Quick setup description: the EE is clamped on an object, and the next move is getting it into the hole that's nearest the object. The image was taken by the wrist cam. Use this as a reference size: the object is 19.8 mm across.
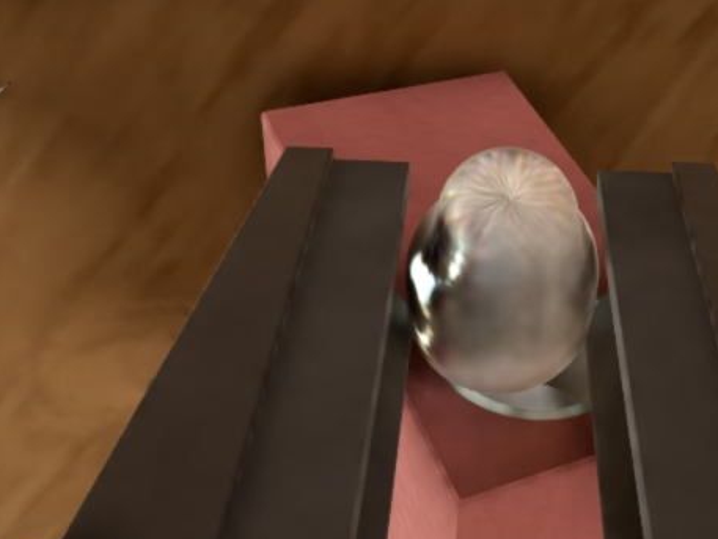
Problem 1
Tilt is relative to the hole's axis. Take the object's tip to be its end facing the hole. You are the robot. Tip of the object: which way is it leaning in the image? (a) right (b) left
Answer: b
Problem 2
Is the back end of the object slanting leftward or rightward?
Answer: It slants rightward.
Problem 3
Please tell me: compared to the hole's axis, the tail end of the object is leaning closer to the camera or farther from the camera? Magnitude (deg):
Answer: 27° closer
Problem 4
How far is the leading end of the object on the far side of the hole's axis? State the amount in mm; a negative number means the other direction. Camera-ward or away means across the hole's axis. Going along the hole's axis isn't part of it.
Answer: -0.4
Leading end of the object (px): [499, 314]
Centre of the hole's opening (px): [536, 341]
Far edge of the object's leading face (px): [509, 233]
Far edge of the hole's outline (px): [541, 279]
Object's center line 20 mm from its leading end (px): [509, 244]
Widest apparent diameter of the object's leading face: 178 px
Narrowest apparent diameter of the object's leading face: 164 px
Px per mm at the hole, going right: 8.9
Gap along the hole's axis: 4.0 mm
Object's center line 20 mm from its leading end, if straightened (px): [512, 167]
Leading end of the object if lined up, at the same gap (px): [539, 315]
